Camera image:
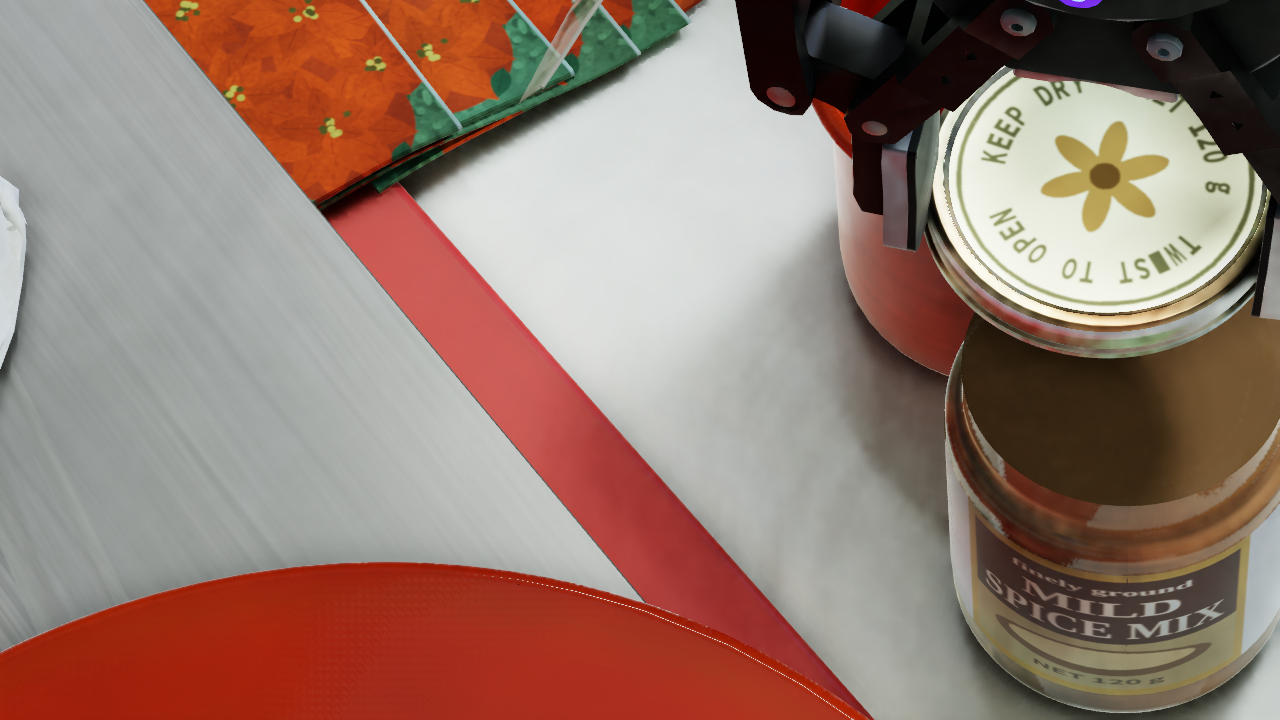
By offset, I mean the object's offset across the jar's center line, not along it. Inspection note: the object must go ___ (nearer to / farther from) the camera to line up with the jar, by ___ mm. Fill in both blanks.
Nearer to, 20.0 mm

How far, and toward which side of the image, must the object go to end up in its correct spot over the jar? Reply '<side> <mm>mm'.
right 4.9mm

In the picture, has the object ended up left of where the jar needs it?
Yes

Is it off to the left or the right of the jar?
left

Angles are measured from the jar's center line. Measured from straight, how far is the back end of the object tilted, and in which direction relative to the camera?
4°, toward the camera
